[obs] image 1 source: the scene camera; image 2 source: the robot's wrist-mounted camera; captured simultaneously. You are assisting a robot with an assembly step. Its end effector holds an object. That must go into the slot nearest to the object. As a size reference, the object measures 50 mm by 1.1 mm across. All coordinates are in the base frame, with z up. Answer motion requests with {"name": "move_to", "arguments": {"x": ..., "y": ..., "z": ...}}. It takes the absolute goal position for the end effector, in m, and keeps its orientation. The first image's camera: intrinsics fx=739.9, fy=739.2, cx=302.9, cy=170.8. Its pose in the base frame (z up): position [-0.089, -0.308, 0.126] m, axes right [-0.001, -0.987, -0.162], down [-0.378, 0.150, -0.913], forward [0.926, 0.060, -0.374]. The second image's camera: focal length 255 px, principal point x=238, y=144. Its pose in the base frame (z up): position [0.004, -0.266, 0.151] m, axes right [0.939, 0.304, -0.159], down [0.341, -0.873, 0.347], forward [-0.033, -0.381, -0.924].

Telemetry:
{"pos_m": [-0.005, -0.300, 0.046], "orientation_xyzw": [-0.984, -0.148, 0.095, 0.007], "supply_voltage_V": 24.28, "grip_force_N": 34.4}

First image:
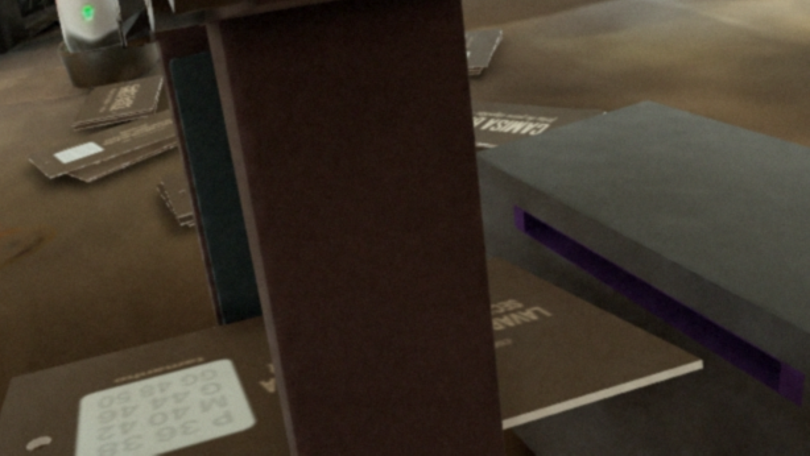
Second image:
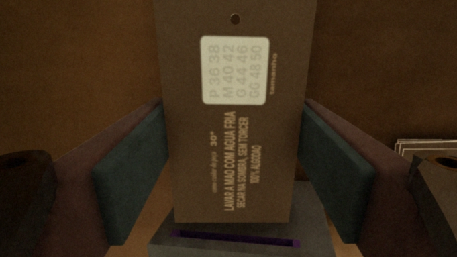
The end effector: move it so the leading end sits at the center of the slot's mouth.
{"name": "move_to", "arguments": {"x": -0.002, "y": -0.308, "z": 0.046}}
